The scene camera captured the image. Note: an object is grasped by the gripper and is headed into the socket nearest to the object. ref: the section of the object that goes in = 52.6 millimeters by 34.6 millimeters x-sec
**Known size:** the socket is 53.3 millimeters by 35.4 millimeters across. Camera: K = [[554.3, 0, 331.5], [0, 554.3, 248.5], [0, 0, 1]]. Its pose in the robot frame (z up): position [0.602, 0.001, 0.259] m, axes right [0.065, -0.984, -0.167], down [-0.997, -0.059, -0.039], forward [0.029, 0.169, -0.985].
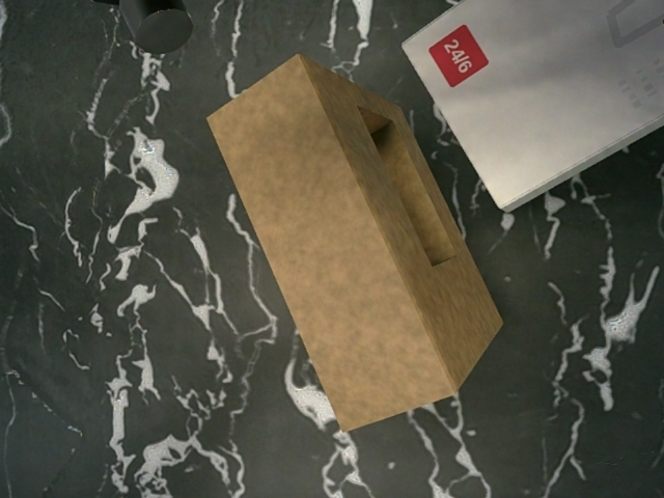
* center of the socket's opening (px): [410, 186]
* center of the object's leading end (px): [457, 134]
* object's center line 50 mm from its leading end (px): [623, 29]
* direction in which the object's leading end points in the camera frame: [-0.81, 0.49, 0.32]
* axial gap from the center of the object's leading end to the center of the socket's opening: 21.4 mm
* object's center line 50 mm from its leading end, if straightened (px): [633, 37]
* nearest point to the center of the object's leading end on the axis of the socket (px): [471, 153]
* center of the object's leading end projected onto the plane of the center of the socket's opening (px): [394, 169]
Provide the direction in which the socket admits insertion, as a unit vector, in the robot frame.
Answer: [-0.46, 0.85, -0.28]
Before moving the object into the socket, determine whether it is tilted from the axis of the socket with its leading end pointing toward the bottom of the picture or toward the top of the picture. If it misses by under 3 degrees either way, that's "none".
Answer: down
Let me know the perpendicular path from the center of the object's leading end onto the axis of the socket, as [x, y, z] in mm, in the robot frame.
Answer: [-3.6, -4.9, -8.9]
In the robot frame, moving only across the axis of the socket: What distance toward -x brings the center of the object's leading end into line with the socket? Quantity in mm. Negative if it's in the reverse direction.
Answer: +3.6
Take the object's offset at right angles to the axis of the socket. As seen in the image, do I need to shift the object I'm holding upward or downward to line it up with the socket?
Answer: downward
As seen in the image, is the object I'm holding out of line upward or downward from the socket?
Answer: upward
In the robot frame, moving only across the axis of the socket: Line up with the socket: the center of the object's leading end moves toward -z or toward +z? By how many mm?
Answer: -z, 8.9 mm
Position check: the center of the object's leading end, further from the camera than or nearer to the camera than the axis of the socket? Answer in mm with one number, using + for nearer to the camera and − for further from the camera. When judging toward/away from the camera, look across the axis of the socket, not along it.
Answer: +8.2
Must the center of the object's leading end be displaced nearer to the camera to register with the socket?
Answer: no
